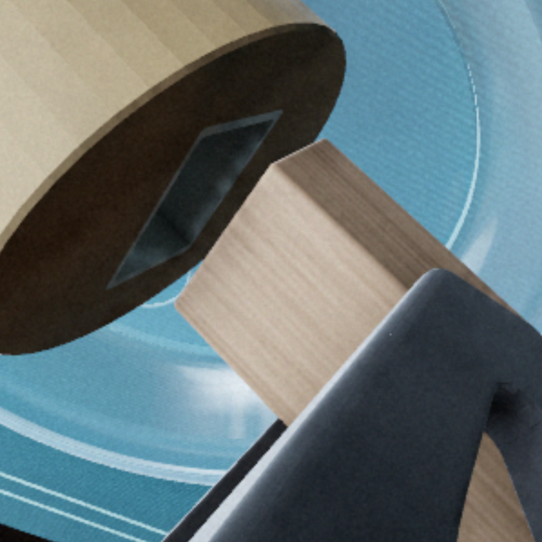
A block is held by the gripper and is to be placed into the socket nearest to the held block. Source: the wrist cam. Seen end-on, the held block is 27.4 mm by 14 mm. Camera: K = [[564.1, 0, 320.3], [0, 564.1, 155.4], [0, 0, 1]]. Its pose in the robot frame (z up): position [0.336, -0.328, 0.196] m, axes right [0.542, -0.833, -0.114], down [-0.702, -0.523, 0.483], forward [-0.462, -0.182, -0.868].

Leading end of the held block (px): (247, 221)
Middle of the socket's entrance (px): (194, 200)
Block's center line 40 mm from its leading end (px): (482, 453)
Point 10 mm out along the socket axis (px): (239, 250)
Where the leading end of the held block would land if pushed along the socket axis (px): (201, 171)
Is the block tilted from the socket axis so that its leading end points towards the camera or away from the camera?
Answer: Towards
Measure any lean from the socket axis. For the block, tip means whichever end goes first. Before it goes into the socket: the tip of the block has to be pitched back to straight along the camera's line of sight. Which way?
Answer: Away from the lens
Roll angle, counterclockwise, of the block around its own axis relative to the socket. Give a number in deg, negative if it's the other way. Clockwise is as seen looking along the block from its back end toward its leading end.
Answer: 1
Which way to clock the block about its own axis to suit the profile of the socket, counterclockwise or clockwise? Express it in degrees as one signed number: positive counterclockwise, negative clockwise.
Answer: -1
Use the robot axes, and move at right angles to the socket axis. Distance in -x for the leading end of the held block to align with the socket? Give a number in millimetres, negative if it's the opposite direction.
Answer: 7
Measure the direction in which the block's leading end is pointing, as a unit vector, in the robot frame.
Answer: [-0.01, 0.92, -0.40]
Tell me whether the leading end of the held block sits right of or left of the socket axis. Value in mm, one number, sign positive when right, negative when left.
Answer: 3
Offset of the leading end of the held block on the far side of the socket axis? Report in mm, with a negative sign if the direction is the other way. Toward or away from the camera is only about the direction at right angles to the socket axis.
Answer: -7
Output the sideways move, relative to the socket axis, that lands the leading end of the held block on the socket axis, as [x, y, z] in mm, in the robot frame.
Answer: [-7.0, -1.4, -2.7]
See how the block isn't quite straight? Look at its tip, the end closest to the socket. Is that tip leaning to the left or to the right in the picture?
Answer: Left
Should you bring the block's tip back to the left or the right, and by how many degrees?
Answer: The right, 3°
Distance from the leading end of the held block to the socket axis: 8 mm
